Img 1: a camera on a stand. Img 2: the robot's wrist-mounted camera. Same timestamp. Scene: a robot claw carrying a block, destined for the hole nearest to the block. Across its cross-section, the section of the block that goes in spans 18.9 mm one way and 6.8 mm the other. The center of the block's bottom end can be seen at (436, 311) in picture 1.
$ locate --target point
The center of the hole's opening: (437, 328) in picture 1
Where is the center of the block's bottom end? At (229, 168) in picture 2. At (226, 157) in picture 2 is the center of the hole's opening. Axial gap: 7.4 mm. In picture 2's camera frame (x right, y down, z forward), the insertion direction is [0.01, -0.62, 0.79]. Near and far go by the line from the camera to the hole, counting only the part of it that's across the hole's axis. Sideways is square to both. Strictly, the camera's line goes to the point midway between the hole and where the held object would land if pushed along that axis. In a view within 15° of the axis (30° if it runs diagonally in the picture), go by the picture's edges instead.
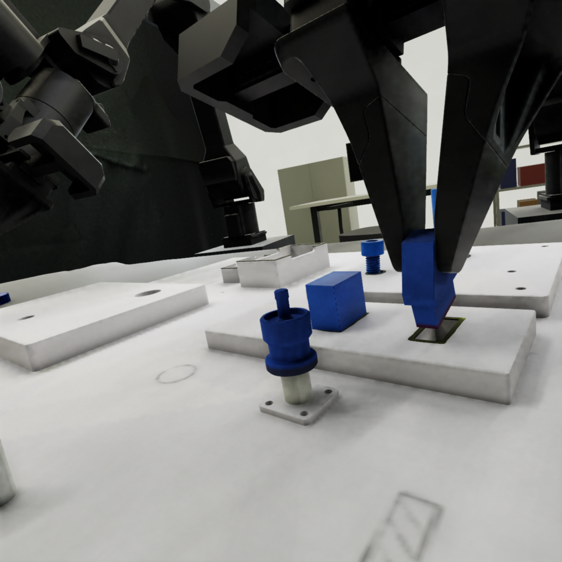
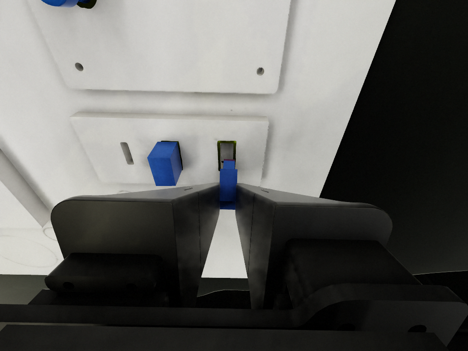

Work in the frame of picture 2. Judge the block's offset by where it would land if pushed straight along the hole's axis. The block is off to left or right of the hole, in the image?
Right
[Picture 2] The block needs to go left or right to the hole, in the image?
Left
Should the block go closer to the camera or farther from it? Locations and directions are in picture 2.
Closer
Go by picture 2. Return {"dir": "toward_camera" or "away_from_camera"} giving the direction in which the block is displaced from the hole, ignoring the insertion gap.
{"dir": "away_from_camera"}
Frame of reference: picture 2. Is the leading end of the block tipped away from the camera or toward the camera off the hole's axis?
Toward
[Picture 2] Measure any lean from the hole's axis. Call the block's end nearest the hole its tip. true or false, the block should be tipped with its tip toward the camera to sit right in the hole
false
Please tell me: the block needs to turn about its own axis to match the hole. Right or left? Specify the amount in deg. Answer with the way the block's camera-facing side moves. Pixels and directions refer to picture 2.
Left, 1.2°
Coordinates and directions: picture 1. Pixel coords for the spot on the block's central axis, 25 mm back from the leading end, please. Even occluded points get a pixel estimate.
(422, 239)
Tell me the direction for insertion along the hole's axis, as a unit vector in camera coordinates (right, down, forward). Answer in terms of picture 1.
[0.16, 0.97, 0.20]
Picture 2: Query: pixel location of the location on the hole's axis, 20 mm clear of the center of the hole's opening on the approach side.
(225, 176)
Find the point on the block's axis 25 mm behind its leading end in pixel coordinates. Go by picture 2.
(227, 203)
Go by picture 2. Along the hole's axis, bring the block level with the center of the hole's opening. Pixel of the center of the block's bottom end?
(229, 162)
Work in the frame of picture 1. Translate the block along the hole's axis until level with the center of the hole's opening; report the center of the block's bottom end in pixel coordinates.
(438, 333)
